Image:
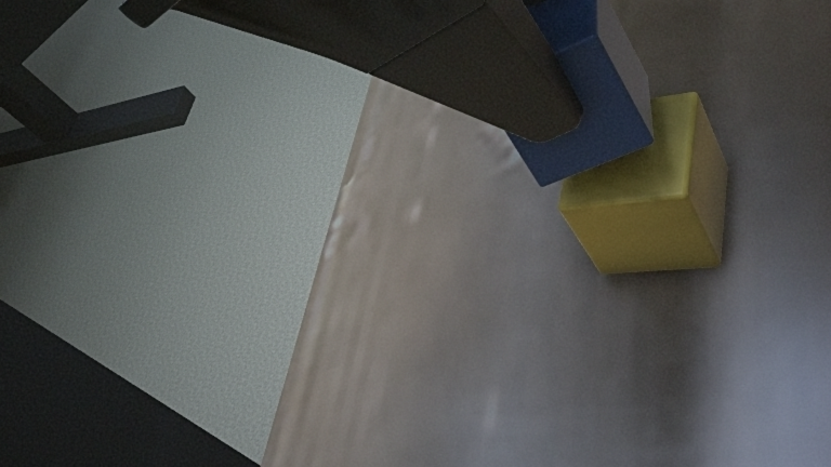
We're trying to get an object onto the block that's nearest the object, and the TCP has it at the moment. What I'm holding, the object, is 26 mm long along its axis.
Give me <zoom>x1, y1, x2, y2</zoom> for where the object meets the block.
<zoom>470, 0, 760, 290</zoom>
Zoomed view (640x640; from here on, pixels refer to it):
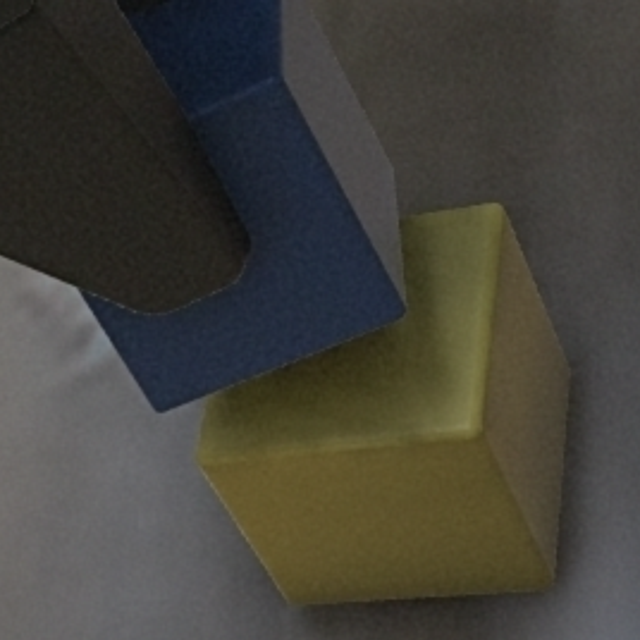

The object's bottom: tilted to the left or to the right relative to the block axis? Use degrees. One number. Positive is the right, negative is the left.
1

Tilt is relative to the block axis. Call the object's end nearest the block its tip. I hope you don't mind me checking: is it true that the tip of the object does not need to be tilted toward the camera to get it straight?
Yes

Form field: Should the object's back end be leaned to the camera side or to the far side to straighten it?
The back end should be leaned 15° to the camera side.

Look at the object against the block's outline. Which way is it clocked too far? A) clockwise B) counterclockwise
B

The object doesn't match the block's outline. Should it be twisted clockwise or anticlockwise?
clockwise
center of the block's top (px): x=346, y=329
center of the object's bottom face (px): x=278, y=291
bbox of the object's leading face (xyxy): [156, 169, 410, 419]
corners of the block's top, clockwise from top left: x=230, y=238, x=504, y=195, x=480, y=433, x=189, y=461
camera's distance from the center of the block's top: 20.2 cm
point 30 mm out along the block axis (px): x=234, y=112
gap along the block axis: 8 mm
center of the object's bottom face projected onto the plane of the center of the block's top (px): x=306, y=342
